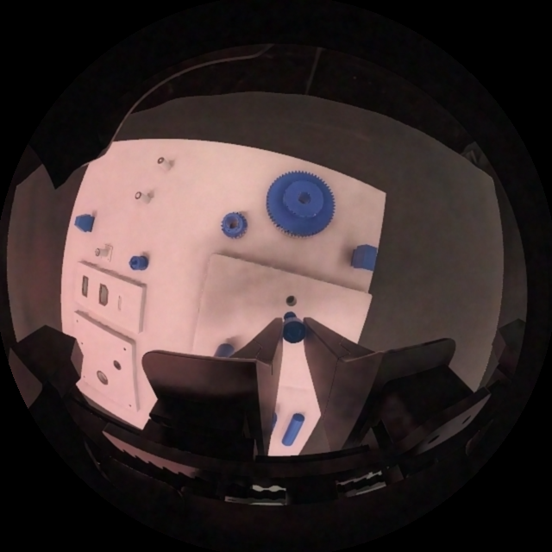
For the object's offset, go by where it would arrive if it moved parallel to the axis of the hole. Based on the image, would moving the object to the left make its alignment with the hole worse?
Yes
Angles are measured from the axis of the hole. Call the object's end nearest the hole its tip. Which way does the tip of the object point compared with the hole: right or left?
Right
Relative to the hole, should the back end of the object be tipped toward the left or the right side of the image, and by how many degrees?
Toward the right side, 3 degrees
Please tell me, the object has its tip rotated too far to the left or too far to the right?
Too far to the right.
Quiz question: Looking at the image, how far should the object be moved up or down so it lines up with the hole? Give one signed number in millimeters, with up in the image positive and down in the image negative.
+4.4 mm
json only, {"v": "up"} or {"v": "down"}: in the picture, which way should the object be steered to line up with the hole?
{"v": "up"}
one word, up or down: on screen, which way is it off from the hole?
down
